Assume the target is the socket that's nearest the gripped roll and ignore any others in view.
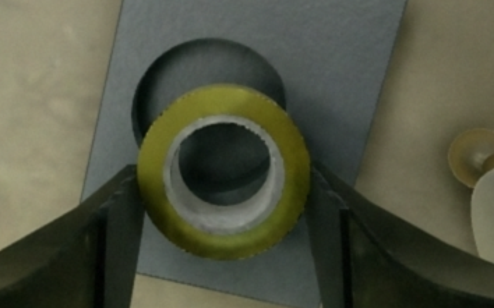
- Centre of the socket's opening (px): [210, 117]
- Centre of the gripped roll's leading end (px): [224, 160]
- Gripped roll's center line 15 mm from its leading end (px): [223, 172]
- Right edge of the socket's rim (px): [290, 115]
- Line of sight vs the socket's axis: 15°
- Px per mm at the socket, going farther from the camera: 2.9

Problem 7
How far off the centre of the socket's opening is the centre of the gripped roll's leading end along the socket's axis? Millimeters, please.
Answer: Hard to tell when looking along the axis: roughly 0 to 17 mm. A side view would settle it.
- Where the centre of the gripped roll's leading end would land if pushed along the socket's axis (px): [223, 149]
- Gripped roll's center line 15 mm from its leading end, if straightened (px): [225, 178]

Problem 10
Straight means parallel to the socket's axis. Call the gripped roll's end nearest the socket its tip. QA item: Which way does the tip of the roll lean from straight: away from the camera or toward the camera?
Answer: The tip leans 6° away from the camera.

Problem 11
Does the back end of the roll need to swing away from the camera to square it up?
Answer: Yes

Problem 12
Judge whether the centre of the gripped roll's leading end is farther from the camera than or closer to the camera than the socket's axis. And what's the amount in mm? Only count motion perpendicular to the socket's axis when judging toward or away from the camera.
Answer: Farther, 11 mm

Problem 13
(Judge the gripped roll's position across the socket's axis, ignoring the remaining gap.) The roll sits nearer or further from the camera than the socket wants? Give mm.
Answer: Further, 11 mm.
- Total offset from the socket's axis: 12 mm
